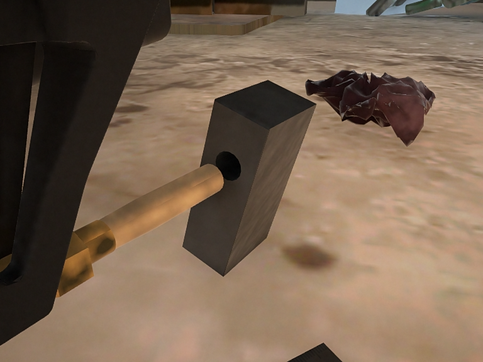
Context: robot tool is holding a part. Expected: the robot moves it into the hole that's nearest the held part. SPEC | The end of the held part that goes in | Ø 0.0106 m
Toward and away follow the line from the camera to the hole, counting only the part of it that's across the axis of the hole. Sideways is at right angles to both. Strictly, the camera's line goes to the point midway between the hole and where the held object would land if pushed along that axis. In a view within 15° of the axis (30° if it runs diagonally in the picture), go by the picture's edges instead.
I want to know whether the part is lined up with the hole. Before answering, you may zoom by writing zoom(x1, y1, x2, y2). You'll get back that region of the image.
zoom(120, 100, 260, 240)
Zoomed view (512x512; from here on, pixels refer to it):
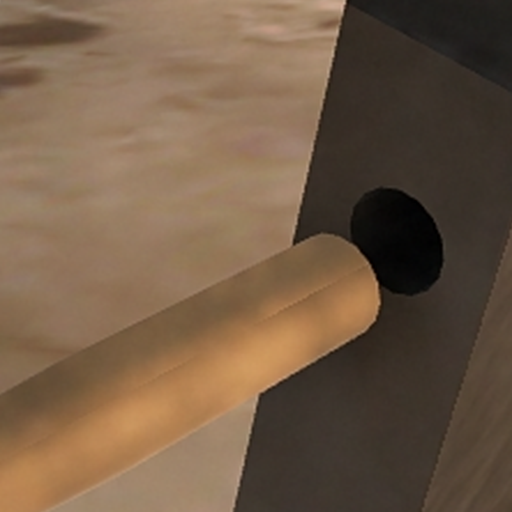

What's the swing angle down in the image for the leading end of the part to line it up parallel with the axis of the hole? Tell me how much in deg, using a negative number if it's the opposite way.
-1

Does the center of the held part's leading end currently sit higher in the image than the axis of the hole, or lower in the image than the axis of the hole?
lower

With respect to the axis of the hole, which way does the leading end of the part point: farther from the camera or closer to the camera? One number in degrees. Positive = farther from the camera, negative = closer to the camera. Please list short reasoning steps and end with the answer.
Leading end at (336, 284)
30 mm back along its center line: (111, 406)
If it were straight, that would be at (117, 412)
The difference has a component of 2.1 px farther from the camera
At about 7.07 px/mm, that's 2.1 / 7.07 = 0.3 mm
Its tail end leans asin(0.3 / 30) = 1° that way, so its leading end points closer to the camera
=> -1

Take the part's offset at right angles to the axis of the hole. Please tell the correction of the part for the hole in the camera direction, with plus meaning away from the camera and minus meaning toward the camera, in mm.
-1.5 mm

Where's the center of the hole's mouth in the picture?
(396, 242)

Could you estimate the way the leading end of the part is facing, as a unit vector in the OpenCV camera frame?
[0.58, -0.35, 0.74]

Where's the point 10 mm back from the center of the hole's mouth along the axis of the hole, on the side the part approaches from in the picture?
(336, 276)

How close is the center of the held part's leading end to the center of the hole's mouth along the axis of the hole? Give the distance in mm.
9.1 mm

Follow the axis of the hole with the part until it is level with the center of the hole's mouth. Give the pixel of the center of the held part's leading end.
(390, 253)
